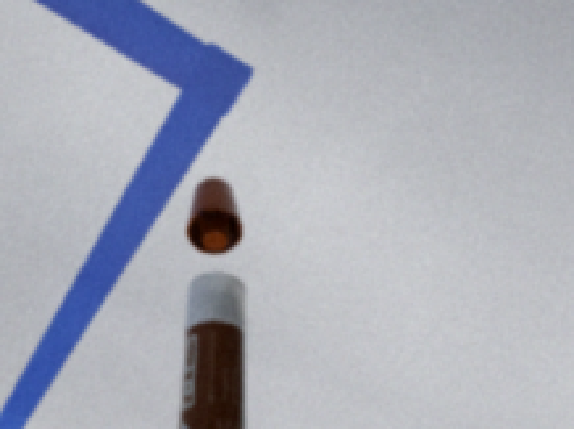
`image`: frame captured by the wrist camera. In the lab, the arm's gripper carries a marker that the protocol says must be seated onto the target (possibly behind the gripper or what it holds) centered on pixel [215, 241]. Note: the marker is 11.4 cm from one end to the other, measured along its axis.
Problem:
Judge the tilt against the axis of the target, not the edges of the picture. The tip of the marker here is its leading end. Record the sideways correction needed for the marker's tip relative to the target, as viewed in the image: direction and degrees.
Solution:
Left, 3°
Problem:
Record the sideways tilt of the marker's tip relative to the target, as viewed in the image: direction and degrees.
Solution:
Right, 3°
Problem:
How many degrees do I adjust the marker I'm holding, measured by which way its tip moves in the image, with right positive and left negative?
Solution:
-3°
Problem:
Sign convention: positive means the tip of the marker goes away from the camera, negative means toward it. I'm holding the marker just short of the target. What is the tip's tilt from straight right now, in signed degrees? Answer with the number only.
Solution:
-11
